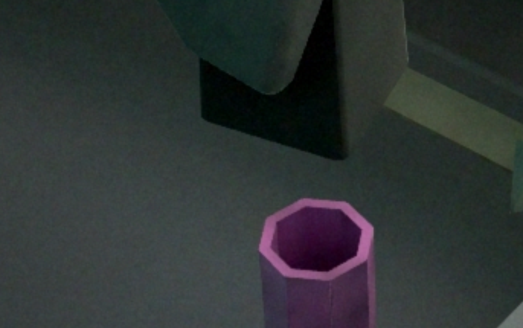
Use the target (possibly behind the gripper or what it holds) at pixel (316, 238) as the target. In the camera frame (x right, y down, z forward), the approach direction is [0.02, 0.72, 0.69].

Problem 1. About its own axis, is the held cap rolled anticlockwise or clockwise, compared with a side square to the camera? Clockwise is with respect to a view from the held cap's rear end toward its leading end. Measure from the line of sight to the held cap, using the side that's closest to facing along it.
clockwise
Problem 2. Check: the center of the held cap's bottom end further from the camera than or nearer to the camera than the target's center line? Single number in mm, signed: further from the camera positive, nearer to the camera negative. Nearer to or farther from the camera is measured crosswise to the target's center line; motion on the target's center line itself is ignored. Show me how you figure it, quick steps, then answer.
Leading end at [305, 88], target at [316, 238]
Gap along the axis ≈ 27.9 mm
Pushed straight on, it lands at [314, 247]
Its miss has a component of 9.2 px nearer to the camera
Scale that way ≈ 5.6 px/mm
Offset = 9.2 / 5.6 = 1.6 mm
Answer: -1.6
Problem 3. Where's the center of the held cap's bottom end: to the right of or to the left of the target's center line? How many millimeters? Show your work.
Leading end at [305, 88], target at [316, 238]
Gap along the axis ≈ 27.9 mm
Pushed straight on, it lands at [314, 247]
Its miss has a component of 2.1 px to the left
Scale that way ≈ 7.74 px/mm
Offset = 2.1 / 7.74 = 0.3 mm
Answer: 0.3 mm left
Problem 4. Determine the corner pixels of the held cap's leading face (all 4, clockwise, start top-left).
[268, 17], [412, 58], [345, 163], [196, 118]
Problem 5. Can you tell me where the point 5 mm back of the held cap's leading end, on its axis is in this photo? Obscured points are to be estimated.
[303, 57]
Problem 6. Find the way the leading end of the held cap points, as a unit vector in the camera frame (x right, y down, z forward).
[0.02, 0.71, 0.70]
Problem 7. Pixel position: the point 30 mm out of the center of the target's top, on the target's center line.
[306, 66]
